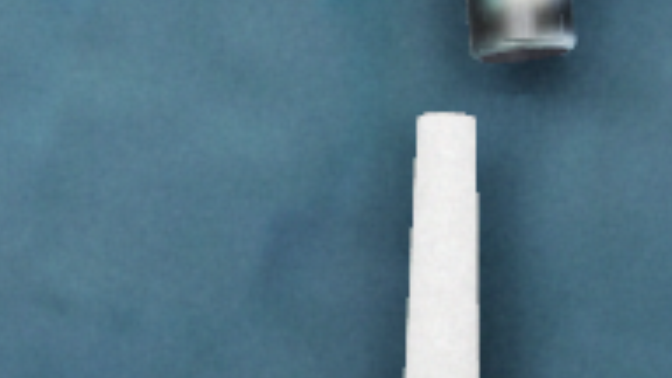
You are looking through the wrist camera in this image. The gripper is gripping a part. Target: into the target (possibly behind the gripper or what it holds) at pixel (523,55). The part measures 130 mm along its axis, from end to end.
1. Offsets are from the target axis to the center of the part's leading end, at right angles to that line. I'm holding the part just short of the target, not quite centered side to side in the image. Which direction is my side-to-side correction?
Rightward.

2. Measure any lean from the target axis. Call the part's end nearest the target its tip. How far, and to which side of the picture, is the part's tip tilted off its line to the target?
6° to the right

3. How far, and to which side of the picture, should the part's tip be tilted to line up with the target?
6° to the left
